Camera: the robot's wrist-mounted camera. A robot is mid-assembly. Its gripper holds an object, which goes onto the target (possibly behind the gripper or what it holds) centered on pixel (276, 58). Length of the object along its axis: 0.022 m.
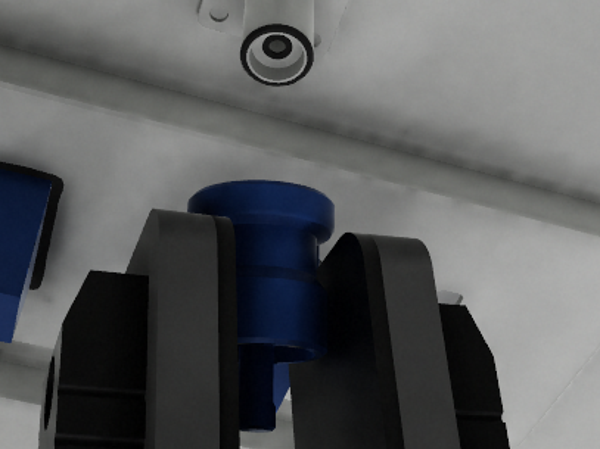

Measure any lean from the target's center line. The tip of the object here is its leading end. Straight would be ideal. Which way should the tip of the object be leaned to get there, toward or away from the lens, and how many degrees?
Away from the lens, 31°

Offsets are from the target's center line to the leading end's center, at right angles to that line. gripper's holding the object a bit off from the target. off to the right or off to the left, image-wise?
to the left

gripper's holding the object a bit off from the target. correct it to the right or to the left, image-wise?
to the right

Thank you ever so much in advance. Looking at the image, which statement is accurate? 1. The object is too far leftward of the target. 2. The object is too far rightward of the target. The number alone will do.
1
